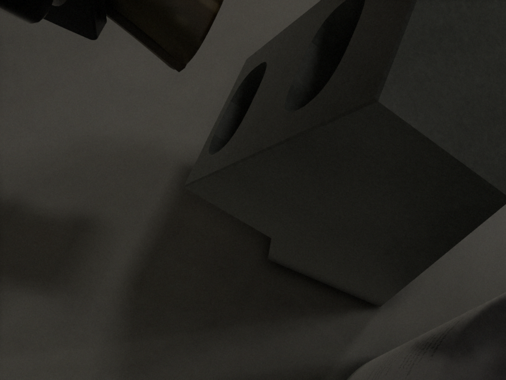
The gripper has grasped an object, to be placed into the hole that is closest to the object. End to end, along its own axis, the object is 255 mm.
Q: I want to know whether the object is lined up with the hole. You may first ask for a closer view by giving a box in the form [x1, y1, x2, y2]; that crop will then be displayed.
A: [150, 0, 400, 250]
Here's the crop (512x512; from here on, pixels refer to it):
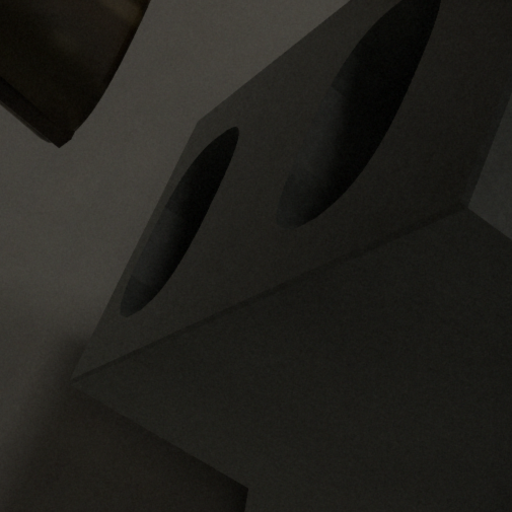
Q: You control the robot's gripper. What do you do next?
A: Tilt the object's tail end 4 degrees away from the camera, pivoting on its leading end. Shift the object 15.3 mm down in the image and 10.3 mm away from the camera. Then guide it straight in.
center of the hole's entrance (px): (178, 221)
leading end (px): (108, 61)
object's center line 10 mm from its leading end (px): (55, 22)
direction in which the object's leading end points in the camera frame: [0.79, 0.48, 0.39]
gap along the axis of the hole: 25.7 mm
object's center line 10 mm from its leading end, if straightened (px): (54, 23)
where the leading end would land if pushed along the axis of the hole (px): (241, 152)
